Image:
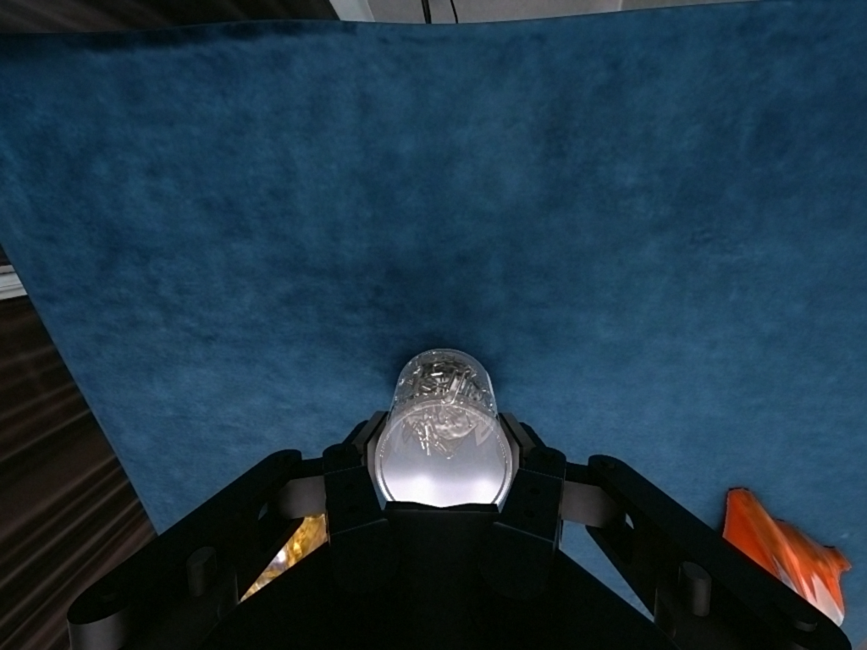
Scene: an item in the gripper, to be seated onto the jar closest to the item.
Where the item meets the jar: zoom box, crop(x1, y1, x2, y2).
crop(290, 300, 540, 550)
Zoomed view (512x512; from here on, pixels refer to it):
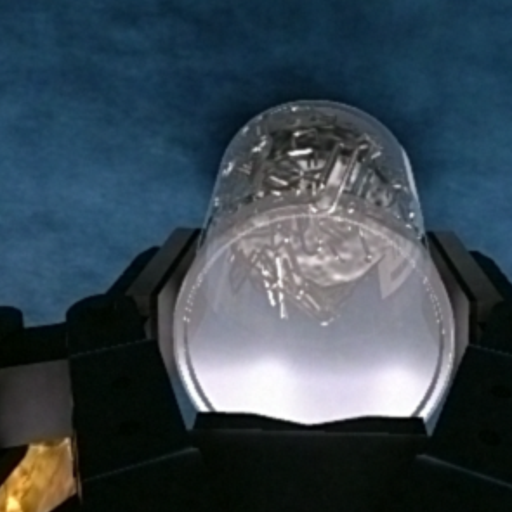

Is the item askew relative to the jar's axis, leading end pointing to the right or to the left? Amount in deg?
Right, 0.3°

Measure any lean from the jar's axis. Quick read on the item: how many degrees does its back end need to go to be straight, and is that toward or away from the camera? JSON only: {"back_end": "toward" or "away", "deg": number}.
{"back_end": "away", "deg": 17.7}

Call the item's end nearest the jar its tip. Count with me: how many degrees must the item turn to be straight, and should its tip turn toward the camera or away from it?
17.7 degrees, toward the camera.

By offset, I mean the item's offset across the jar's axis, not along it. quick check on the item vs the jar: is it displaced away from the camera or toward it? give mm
away from the camera, 3.1 mm

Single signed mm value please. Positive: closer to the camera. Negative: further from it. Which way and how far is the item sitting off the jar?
-3.1

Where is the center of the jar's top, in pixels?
(312, 267)

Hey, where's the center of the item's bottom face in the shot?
(313, 317)

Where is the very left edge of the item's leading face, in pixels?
(181, 312)

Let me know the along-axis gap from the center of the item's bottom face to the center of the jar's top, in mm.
12.0 mm

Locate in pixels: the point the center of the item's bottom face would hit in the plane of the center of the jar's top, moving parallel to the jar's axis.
(313, 278)

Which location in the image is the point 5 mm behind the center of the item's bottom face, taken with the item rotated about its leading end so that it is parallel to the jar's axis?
(312, 336)

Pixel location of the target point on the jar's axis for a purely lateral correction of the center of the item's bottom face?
(311, 306)

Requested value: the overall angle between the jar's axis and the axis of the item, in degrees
17.7°
